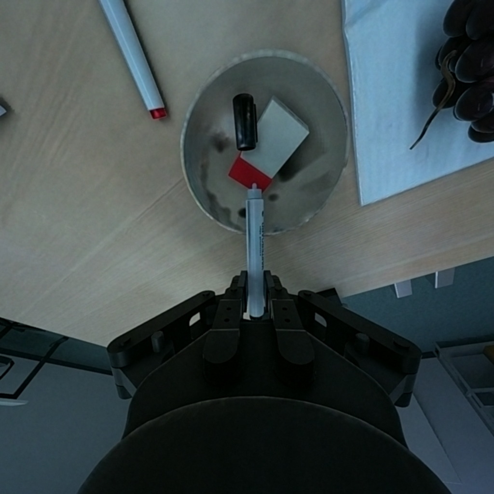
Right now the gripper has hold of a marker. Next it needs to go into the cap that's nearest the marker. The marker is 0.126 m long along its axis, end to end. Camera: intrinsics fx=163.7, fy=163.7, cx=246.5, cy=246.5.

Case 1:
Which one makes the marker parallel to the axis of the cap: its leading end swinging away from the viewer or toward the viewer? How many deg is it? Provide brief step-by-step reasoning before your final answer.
If it were straight, the marker would be seen about 88° from end-on
It's seen about 81° from end-on
Its back end leans 88 - 81 = 7° toward the viewer, so its leading end points away from the viewer
So: Toward, 7°
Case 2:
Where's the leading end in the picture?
[254, 183]
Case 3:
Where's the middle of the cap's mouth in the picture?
[246, 148]
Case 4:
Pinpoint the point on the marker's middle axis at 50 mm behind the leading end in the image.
[255, 242]
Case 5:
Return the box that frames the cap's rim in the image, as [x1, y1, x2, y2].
[238, 146, 254, 150]
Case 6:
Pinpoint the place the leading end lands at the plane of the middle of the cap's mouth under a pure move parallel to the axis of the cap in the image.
[252, 148]
